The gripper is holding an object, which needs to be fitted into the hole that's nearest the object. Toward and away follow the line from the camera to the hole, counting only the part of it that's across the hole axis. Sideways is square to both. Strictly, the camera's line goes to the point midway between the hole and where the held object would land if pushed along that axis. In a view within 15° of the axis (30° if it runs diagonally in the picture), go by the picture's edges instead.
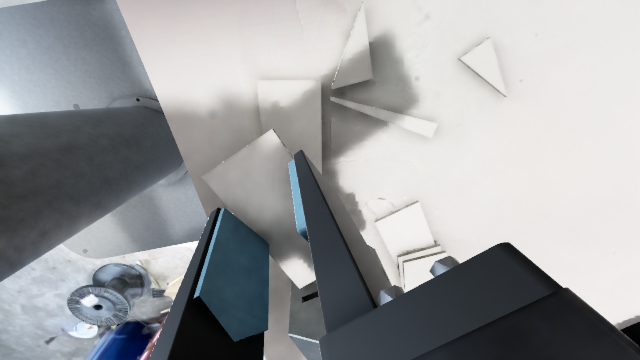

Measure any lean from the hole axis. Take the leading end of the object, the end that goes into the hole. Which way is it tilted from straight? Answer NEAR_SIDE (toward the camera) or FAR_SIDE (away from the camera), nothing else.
NEAR_SIDE
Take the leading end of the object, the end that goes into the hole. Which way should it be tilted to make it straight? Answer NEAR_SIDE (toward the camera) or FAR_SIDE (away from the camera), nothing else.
FAR_SIDE
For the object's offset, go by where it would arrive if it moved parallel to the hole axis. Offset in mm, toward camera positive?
-4 mm
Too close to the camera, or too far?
Too far.
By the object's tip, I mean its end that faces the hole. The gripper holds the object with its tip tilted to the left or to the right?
The tip is tilted to the right.
